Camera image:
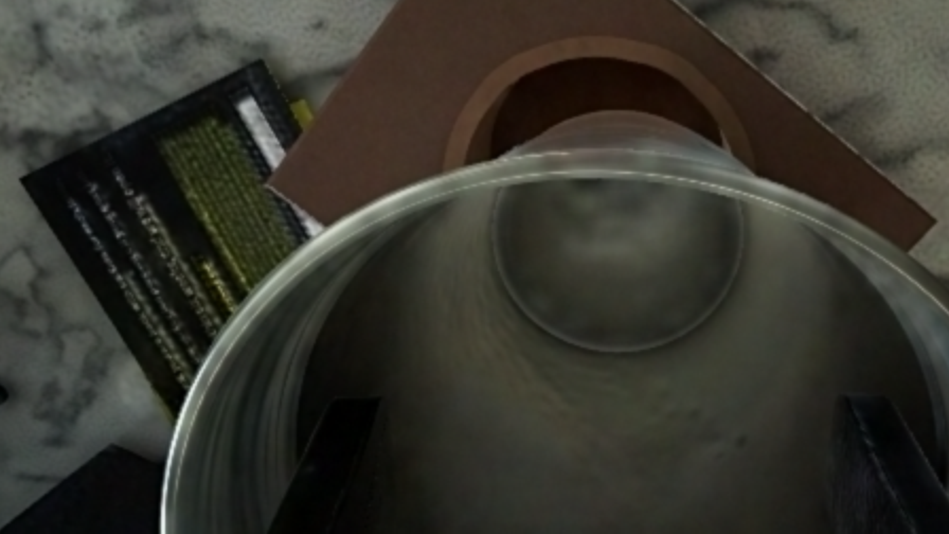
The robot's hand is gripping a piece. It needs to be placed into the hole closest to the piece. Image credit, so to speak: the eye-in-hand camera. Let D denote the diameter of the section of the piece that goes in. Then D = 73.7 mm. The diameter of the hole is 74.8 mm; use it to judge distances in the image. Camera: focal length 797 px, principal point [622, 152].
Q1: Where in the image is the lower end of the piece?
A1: [620, 230]
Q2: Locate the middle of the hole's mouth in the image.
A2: [599, 193]
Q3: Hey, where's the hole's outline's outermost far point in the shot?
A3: [579, 320]
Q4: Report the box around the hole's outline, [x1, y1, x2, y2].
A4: [462, 56, 737, 321]
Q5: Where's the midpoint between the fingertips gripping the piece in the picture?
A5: [611, 425]
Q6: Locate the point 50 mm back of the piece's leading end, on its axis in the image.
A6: [618, 312]
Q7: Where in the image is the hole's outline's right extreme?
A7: [736, 214]
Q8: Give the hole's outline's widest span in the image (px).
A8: 276 px
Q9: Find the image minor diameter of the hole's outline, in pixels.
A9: 262 px
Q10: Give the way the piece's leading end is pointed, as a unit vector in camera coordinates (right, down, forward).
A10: [0.00, -0.22, 0.97]
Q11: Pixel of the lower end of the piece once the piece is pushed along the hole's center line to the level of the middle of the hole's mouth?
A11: [621, 216]
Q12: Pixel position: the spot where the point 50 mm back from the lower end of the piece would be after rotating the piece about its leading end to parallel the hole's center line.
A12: [611, 313]
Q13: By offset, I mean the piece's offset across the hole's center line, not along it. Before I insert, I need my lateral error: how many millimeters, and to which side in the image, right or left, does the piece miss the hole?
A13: 7.1 mm, right
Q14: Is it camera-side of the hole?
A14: No.
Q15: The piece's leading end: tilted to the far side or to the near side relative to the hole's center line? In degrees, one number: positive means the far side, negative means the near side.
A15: 0
